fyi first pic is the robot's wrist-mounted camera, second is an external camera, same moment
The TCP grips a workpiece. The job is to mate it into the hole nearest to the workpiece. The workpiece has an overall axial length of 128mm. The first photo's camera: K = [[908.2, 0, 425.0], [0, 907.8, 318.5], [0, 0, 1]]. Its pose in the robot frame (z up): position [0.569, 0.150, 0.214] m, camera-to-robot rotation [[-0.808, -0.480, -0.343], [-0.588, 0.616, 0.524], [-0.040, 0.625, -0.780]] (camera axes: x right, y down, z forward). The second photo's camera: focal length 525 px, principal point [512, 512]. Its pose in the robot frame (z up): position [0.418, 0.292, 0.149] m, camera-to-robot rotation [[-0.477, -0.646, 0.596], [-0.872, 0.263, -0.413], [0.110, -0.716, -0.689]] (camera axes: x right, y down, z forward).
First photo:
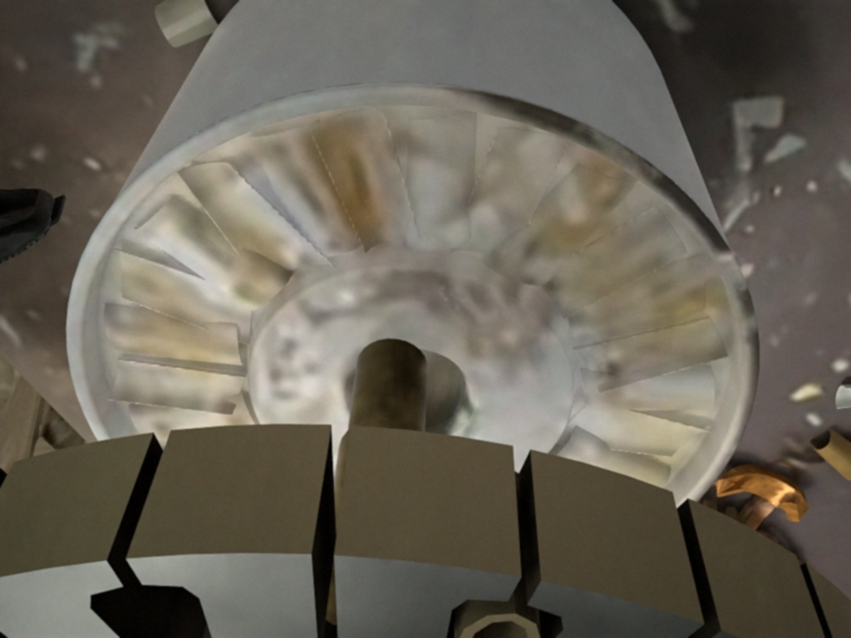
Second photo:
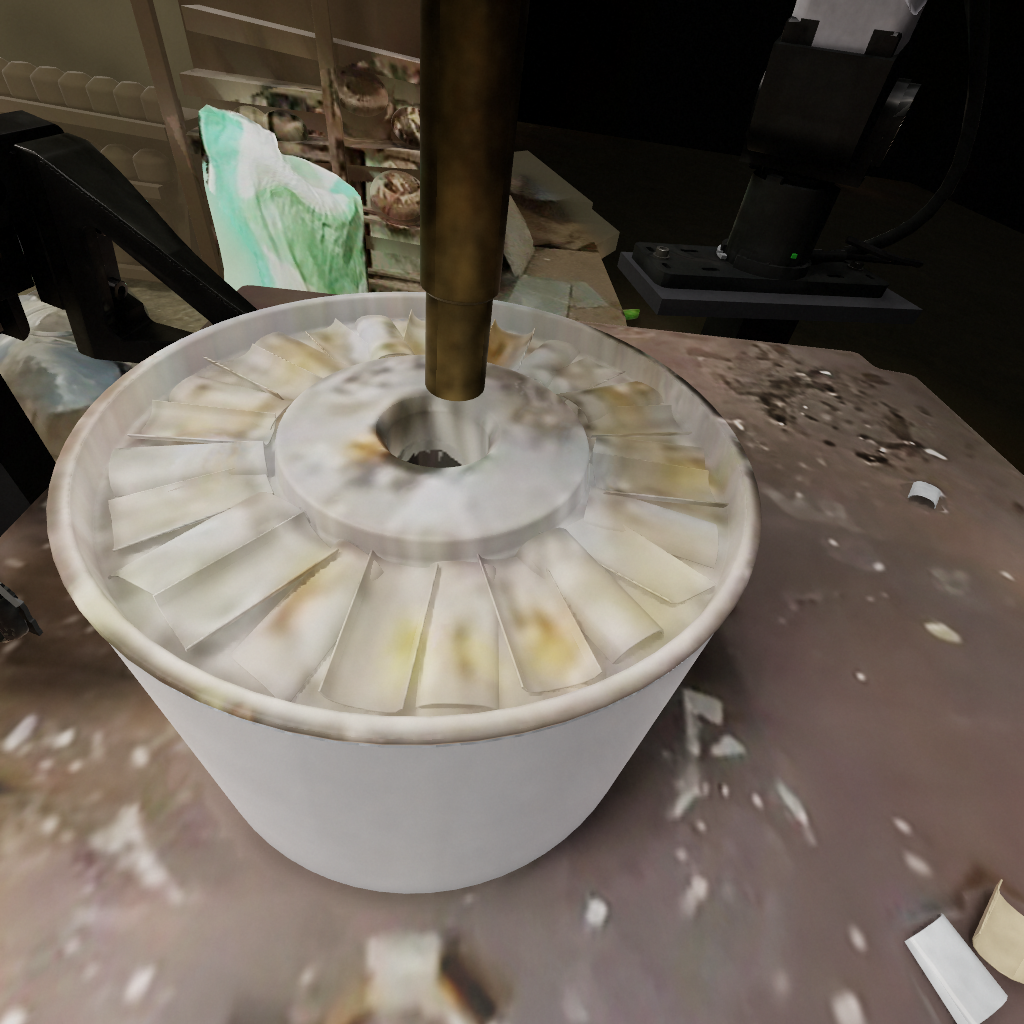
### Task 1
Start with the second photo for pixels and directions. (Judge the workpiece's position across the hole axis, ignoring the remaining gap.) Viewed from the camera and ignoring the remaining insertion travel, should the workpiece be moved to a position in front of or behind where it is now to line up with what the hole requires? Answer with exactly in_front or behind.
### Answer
in_front

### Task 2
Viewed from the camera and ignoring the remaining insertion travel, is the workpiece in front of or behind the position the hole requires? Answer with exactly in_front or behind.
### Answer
behind

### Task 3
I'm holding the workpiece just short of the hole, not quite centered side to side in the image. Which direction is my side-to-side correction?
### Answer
Leftward.

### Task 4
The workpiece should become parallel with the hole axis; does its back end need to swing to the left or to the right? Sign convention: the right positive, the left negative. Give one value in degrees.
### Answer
-1
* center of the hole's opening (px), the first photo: [410, 398]
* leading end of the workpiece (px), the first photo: [392, 364]
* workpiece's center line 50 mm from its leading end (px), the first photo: [371, 595]
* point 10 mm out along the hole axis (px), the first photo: [407, 435]
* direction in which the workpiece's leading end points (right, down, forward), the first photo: [0.03, -0.62, 0.78]
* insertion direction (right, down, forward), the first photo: [0.04, -0.62, 0.78]
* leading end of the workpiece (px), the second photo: [454, 385]
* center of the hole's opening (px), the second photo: [439, 427]
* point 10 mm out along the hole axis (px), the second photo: [439, 386]
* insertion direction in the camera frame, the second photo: [-0.11, 0.72, 0.69]
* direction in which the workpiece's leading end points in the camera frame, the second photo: [-0.12, 0.72, 0.69]
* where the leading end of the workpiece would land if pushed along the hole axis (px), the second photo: [454, 398]
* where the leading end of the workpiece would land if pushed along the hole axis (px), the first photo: [393, 353]
